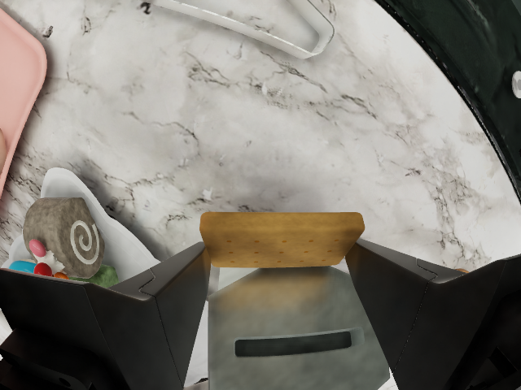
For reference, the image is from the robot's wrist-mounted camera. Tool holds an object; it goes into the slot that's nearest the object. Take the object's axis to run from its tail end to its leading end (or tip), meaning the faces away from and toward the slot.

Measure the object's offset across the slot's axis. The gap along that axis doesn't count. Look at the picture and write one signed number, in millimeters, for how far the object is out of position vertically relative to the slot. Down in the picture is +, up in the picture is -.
-37.0 mm
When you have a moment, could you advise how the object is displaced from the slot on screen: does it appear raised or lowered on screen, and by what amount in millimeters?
Raised, 37.0 mm
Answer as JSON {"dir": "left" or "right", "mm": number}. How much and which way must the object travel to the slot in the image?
{"dir": "right", "mm": 11.4}
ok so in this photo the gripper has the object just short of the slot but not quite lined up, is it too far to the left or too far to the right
too far to the left
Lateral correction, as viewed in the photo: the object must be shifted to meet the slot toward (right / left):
Right
